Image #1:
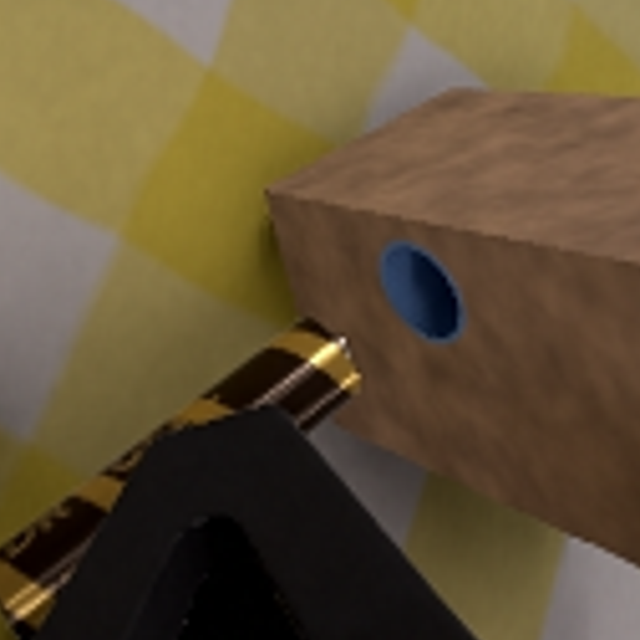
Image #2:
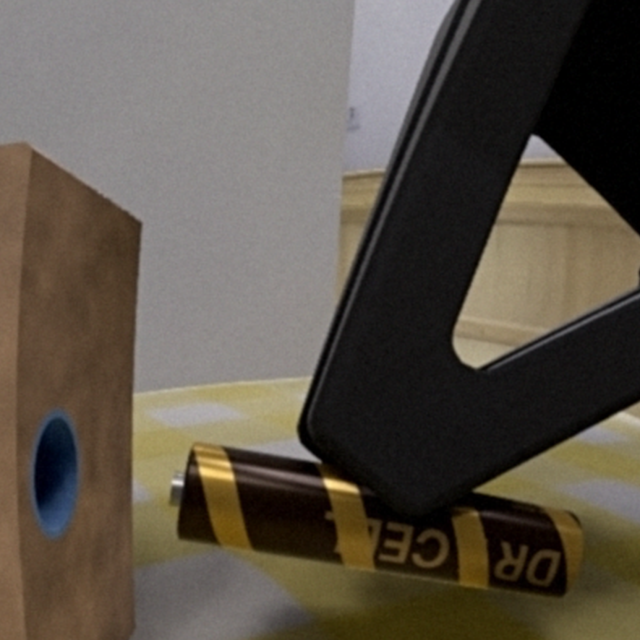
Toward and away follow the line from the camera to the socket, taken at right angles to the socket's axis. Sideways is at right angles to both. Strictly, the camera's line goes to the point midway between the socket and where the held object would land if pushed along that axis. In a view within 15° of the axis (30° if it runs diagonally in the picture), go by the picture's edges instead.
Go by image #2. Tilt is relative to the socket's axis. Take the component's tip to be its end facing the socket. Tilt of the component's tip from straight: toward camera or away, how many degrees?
Toward, 11°
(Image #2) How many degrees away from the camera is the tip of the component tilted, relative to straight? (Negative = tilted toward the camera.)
-11°
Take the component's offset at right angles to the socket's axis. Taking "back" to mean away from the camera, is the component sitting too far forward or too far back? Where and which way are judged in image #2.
too far back
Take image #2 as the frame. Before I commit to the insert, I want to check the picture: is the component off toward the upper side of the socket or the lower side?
It's off toward the lower side in the picture.
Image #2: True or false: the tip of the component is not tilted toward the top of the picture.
False
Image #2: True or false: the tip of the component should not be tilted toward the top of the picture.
True
